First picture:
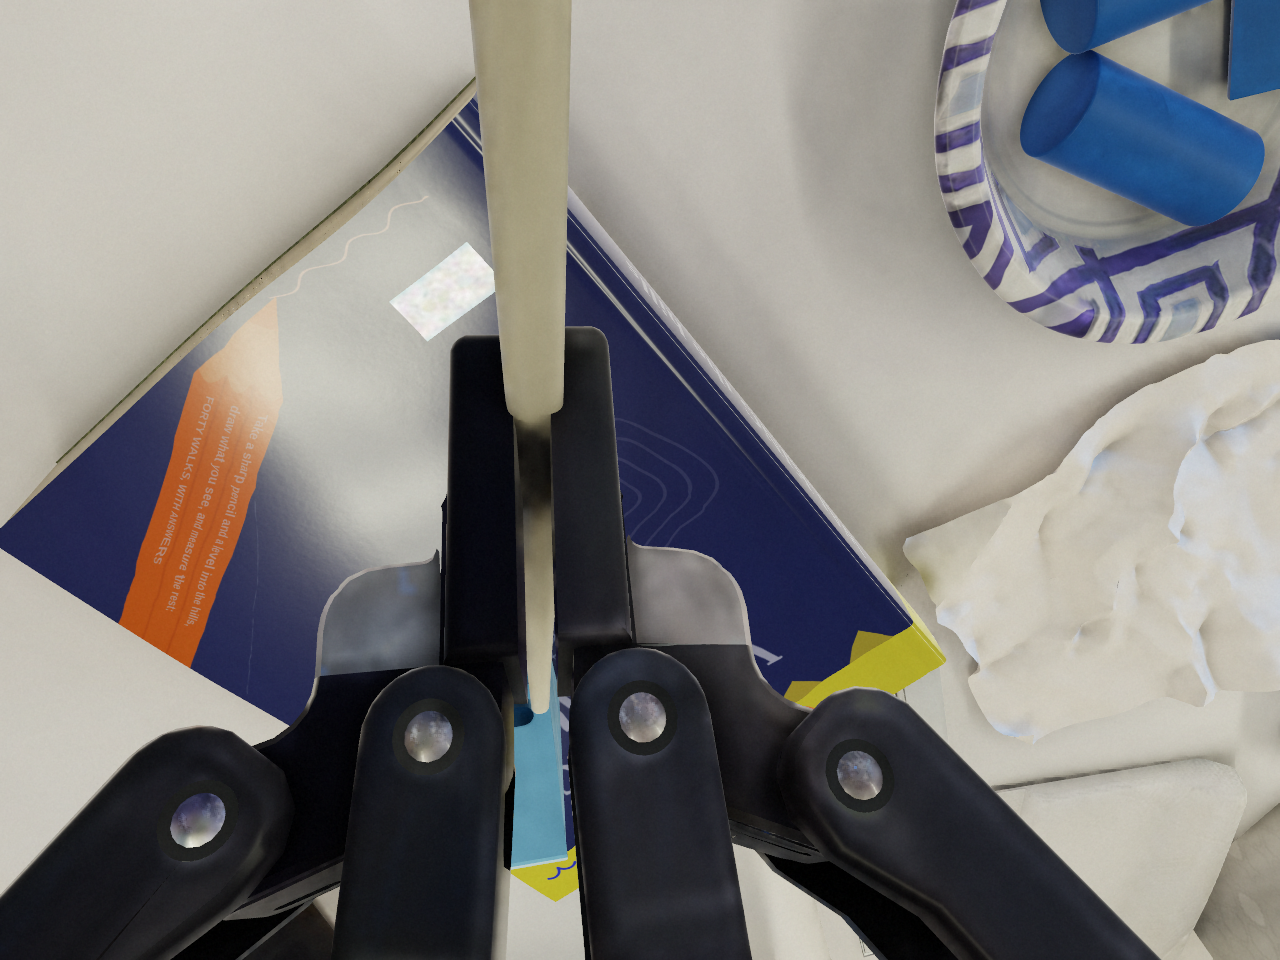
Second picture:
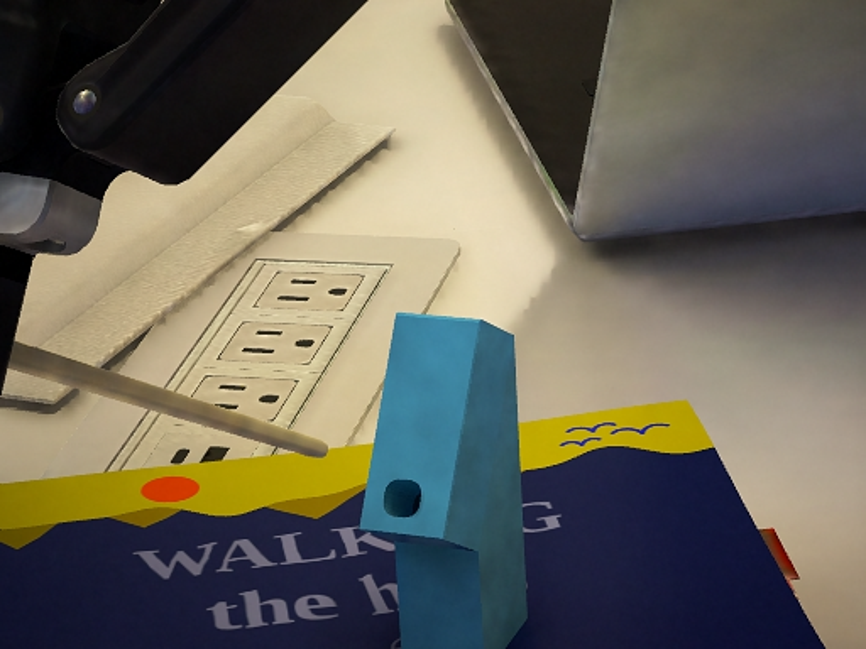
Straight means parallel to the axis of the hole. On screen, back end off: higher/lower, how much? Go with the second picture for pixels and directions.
Lower, 2°

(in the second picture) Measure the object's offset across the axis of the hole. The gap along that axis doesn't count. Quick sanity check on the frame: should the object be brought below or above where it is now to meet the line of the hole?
Below

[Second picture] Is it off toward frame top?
Yes

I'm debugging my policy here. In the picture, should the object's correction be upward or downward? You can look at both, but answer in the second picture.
Downward

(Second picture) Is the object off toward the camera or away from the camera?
away from the camera
